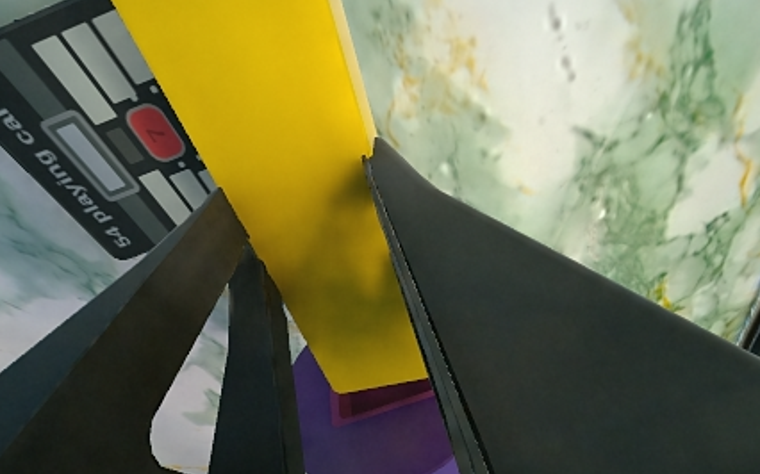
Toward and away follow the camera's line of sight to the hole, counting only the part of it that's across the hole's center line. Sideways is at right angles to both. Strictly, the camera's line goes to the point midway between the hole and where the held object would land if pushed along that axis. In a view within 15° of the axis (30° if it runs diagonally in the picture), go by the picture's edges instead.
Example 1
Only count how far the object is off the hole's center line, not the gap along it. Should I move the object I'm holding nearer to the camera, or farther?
I should move it farther.
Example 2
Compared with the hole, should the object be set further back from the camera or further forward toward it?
Further back
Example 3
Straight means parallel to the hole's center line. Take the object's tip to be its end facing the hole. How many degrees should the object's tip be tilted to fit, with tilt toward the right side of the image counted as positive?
5°
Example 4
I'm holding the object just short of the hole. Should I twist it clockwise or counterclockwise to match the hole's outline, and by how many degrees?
Counterclockwise, 7 degrees.
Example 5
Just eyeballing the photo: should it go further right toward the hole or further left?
It should go further left.
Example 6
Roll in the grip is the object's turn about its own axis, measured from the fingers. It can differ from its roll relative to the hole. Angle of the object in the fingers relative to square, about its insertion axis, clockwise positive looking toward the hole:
+5°
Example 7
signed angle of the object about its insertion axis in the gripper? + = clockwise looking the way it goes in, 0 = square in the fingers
+5°
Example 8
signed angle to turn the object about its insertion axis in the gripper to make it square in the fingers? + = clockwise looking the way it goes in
-5°
